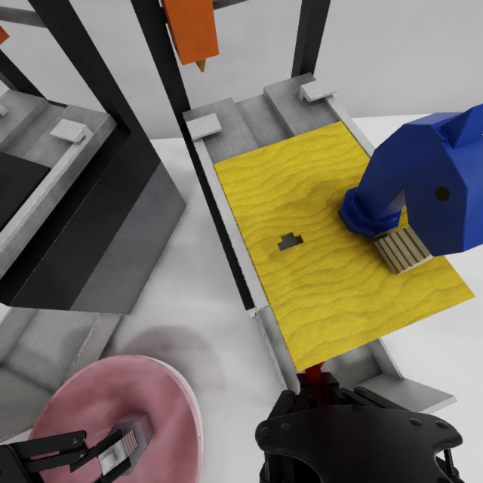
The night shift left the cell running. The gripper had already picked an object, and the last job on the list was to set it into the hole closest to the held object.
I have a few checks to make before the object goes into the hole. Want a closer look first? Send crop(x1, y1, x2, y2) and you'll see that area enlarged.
crop(80, 380, 180, 480)
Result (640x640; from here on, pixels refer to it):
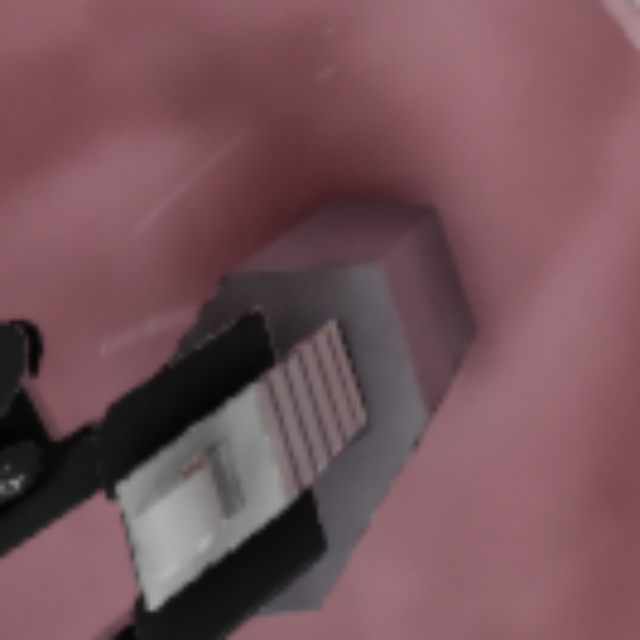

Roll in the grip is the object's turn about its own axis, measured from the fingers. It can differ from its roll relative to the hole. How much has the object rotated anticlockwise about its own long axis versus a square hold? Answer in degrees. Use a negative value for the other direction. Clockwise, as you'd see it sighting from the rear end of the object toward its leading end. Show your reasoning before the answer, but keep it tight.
Across its leading end, its midline runs from [253, 376] to [285, 482]
Square in the fingers, that would run from [255, 375] to [283, 483]
So it's rolled about 1° anticlockwise
Answer: +1

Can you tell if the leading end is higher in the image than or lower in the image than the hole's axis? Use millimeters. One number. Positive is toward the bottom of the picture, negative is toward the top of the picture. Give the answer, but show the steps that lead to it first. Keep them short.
Leading end at [269, 428], hole at [271, 434]
Gap along the axis ≈ 12.5 mm
Pushed straight in, it lands at [286, 407]
Its miss has a component of 27.4 px toward the top of the picture
Scale that way ≈ 10.55 px/mm
Offset = 27.4 / 10.55 = 2.6 mm
Answer: -2.6

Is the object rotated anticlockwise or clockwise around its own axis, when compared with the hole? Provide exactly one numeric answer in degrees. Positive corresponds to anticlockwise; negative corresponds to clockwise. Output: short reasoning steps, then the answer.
Across its leading end, its midline runs from [253, 376] to [285, 482]
Matched to the hole, that would run from [254, 375] to [284, 483]
So it's rolled about 1° anticlockwise
Answer: +1

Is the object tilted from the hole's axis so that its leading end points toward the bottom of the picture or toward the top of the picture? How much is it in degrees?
Up, 1°

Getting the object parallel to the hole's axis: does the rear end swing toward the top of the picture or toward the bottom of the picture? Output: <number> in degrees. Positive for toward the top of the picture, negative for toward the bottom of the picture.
+1

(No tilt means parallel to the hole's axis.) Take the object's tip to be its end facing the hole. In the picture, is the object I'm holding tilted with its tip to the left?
No

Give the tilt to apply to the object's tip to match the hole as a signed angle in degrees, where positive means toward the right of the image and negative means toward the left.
-4°

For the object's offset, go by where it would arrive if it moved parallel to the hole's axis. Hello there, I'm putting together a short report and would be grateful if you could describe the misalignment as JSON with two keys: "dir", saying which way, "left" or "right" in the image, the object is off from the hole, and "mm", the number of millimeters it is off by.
{"dir": "right", "mm": 1.1}

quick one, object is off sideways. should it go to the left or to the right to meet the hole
to the left

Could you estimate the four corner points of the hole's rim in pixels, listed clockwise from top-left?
[166, 439], [340, 318], [373, 429], [196, 560]

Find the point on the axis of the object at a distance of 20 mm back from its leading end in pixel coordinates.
[223, 474]

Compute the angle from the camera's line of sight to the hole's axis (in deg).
11°

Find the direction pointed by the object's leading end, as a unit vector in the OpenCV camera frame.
[-0.20, 0.53, 0.83]

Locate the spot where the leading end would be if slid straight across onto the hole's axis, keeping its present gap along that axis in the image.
[253, 457]
